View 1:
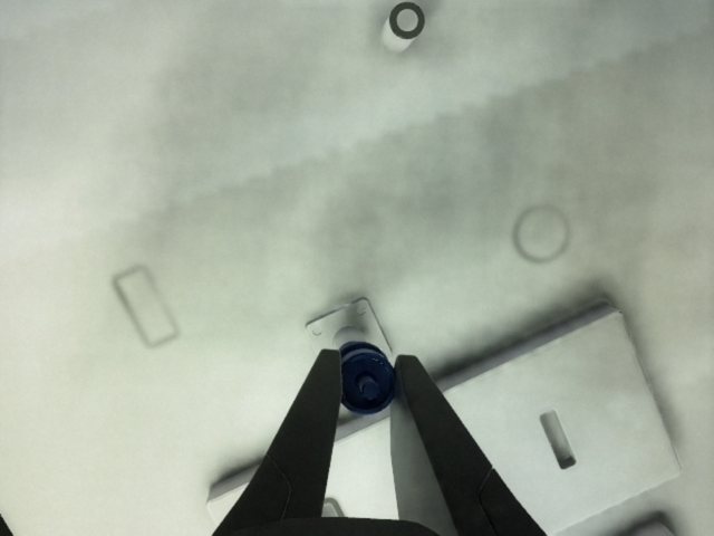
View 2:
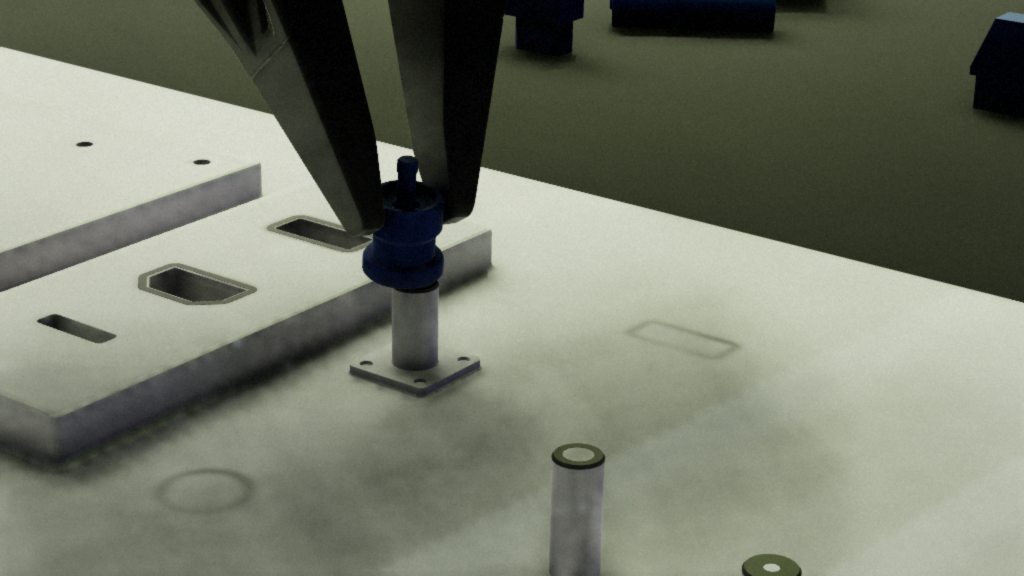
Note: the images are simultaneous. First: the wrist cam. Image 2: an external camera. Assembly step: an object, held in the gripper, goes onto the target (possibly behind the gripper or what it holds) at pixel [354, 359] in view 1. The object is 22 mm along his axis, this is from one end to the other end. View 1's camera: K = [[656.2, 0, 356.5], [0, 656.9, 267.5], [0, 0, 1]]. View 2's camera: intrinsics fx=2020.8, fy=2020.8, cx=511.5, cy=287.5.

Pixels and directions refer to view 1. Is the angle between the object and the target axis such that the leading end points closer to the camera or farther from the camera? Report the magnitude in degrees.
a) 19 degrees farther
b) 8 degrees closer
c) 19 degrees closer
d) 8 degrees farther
d
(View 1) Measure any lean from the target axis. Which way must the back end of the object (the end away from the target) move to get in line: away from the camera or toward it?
Away from the camera
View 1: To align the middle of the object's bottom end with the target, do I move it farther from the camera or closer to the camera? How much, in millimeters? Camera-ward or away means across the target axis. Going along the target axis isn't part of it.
2.9 mm closer
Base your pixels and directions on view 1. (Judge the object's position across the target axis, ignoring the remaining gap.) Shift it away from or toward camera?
Toward
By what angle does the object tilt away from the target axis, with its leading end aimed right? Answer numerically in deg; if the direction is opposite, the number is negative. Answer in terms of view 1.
-3
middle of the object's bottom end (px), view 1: (359, 372)
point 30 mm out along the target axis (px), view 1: (366, 405)
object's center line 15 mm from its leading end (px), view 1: (366, 384)
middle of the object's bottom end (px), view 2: (402, 270)
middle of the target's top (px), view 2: (415, 281)
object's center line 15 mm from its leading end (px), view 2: (406, 194)
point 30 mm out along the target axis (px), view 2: (414, 118)
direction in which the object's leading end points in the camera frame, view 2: [-0.07, 0.87, 0.49]
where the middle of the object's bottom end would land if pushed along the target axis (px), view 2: (402, 277)
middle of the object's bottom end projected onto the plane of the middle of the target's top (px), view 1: (358, 370)
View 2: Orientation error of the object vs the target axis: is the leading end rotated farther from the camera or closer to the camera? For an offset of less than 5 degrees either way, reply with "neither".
farther
